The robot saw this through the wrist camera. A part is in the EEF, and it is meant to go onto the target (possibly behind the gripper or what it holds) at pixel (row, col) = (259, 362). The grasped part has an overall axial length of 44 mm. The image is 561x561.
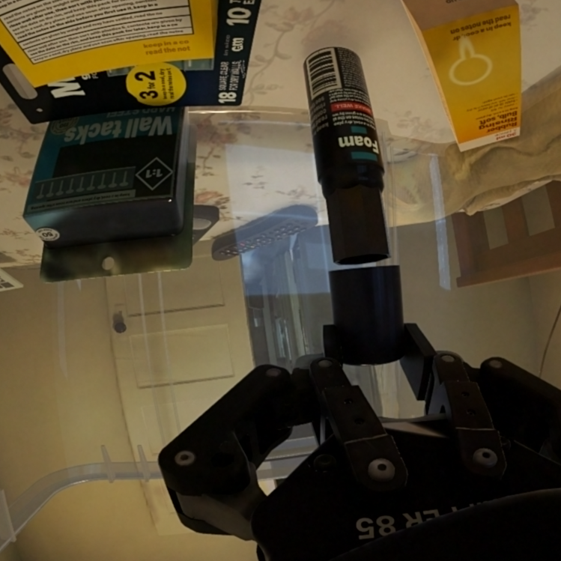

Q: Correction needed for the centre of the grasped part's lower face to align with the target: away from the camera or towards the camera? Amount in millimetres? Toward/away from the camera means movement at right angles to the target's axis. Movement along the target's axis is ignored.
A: Hard to tell from this view: somewhere between 11.0 mm towards and 3.0 mm away. A closer look or another angle would help.

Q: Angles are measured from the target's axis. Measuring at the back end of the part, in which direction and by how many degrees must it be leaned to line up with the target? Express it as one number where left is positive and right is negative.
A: -2°

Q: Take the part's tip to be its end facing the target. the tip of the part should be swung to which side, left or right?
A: left

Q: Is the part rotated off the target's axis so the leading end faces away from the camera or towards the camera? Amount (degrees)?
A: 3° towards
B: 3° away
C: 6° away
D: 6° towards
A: D

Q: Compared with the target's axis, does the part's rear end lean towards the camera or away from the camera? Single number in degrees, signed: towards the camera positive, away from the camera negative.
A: -6

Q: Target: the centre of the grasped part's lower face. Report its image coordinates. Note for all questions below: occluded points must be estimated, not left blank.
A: (363, 268)

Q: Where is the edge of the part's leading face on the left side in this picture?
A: (328, 271)

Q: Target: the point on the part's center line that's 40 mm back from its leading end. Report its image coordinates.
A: (370, 350)

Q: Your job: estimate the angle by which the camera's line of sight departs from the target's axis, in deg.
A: 81°

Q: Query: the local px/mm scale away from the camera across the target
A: 0.3

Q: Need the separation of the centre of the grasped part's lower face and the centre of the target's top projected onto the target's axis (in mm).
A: 4.2 mm

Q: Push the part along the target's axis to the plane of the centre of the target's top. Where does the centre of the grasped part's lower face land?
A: (362, 259)
